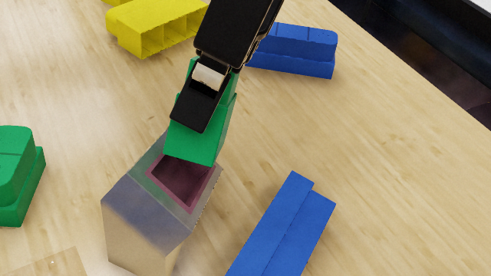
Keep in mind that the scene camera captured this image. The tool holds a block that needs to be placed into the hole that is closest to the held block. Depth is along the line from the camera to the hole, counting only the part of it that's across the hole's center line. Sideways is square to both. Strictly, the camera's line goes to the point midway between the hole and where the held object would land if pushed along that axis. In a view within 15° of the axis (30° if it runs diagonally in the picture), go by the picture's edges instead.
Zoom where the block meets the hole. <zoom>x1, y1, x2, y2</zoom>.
<zoom>60, 60, 230, 230</zoom>
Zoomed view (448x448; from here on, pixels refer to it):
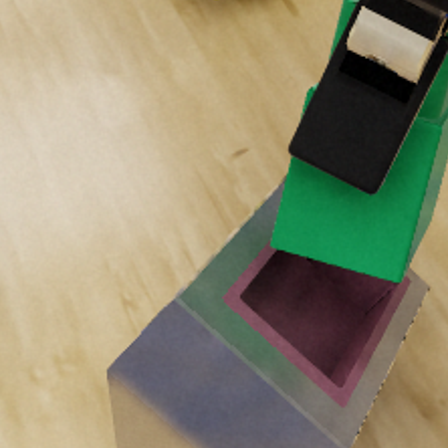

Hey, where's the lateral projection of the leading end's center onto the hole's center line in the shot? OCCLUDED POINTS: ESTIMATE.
[368, 247]

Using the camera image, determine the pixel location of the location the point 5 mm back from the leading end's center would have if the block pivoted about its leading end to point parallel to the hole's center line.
[370, 219]

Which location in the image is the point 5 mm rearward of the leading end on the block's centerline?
[362, 213]

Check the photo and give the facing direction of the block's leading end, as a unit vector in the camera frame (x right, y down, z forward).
[-0.26, 0.94, 0.23]

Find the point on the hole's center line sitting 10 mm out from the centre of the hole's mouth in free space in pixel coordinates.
[352, 263]

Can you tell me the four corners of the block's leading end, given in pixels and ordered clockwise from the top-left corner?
[321, 188], [431, 219], [400, 284], [268, 247]

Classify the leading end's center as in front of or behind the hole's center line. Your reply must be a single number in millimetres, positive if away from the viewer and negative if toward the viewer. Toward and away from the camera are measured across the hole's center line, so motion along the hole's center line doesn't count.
2.1

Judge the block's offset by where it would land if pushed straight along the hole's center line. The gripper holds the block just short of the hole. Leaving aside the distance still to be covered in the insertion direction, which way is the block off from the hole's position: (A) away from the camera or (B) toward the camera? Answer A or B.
A

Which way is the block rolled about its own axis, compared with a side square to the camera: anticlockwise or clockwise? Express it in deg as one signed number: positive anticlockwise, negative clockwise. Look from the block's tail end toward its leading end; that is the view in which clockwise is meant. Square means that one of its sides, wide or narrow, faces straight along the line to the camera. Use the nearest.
-6

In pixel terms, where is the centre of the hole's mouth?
[326, 288]

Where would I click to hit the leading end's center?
[357, 232]

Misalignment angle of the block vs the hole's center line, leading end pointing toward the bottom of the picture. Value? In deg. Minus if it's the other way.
29

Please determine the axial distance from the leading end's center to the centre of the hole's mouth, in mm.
16.2 mm

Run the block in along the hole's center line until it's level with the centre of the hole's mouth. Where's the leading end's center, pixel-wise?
[316, 273]

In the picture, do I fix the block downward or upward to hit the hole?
Fix it downward in the picture.

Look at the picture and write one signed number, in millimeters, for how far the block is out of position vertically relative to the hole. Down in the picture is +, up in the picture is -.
-4.6 mm
